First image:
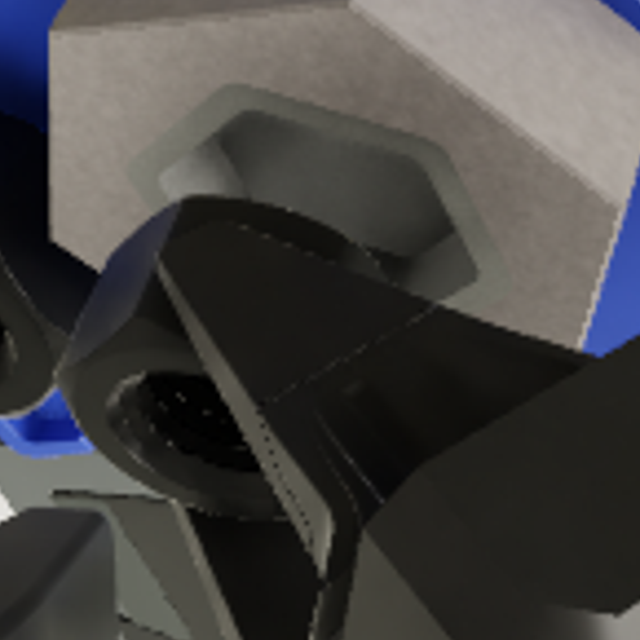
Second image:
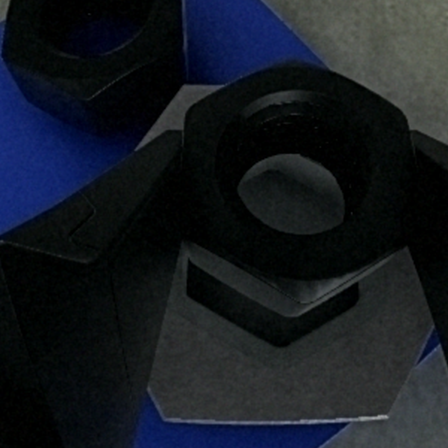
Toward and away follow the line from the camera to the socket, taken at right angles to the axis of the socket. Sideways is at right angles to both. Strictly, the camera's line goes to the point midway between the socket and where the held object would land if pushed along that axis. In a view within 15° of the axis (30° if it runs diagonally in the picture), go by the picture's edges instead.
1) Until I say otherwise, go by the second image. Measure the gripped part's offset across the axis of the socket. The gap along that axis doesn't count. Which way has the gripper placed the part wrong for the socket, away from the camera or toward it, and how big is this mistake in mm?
Away from the camera, 3 mm.
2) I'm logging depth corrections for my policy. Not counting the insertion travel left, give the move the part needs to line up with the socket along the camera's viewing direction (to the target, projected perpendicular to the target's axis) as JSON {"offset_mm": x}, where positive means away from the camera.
{"offset_mm": -3}
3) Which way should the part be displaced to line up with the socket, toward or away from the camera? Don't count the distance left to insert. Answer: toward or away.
toward
